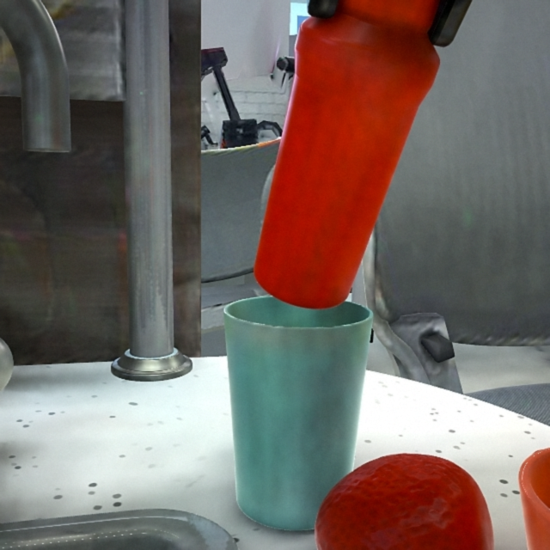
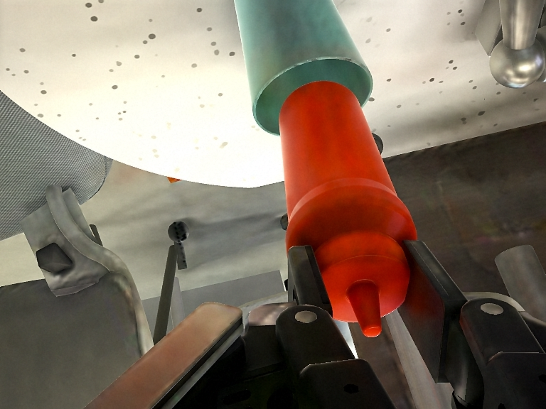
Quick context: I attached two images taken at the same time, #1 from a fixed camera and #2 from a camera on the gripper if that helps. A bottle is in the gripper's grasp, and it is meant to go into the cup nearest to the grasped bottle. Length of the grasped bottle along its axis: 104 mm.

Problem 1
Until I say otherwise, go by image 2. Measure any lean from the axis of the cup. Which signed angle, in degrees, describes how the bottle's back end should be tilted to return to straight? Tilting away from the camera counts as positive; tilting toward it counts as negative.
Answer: +24°
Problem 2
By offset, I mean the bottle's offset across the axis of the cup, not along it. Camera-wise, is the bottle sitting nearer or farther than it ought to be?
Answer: nearer
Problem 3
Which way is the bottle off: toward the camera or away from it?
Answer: Toward the camera, 2.1 mm.
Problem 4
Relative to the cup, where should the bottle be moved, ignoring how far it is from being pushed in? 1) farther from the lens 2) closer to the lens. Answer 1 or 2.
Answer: 1
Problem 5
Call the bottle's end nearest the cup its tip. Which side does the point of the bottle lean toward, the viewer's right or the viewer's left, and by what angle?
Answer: The viewer's right, 2°
